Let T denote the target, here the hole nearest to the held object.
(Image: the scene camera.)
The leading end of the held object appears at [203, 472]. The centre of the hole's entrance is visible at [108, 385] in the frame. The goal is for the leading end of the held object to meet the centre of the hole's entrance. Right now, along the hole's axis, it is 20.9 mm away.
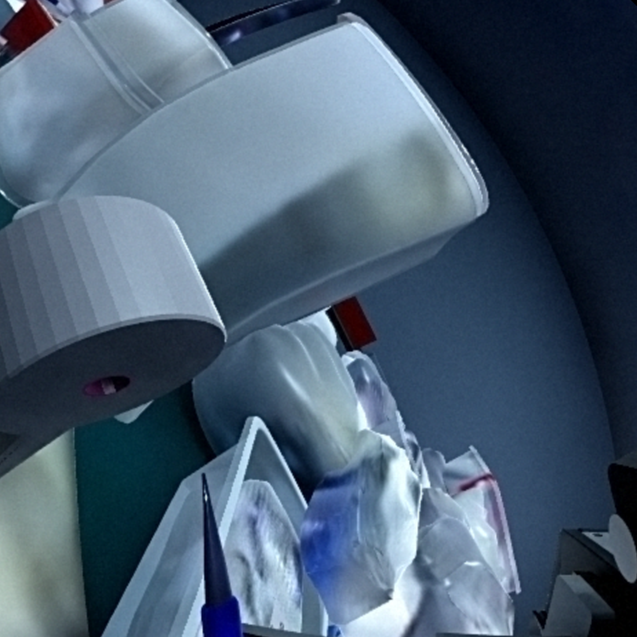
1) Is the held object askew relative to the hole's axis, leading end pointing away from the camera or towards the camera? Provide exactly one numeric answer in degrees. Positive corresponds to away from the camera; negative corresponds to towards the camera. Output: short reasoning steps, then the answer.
If it were straight, the held object would be seen about 87° from end-on
It's seen about 92° from end-on
Its back end leans 92 - 87 = 5° away from the camera, so its leading end points towards the camera
Final answer: -5

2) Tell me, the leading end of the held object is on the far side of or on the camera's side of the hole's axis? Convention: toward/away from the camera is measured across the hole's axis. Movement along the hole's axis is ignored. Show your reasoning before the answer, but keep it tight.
Leading end at [203, 472], hole at [108, 385]
Gap along the axis ≈ 20.9 mm
Pushed straight in, it lands at [164, 372]
Its miss has a component of 6.9 px away from the camera
Scale that way ≈ 1.59 px/mm
Offset = 6.9 / 1.59 = 4.3 mm
Final answer: far side

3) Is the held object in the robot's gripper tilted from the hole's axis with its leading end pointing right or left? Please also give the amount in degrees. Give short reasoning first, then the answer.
Leading end at [203, 472]
30 mm back along its center line: [222, 623]
If it were straight, that would be at [258, 618]
The difference has a component of 35.7 px left
At about 5.18 px/mm, that's 35.7 / 5.18 = 6.9 mm
Its back end leans asin(6.9 / 30) = 13° that way, so its leading end points right
Final answer: right, 13°
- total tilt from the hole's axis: 15°
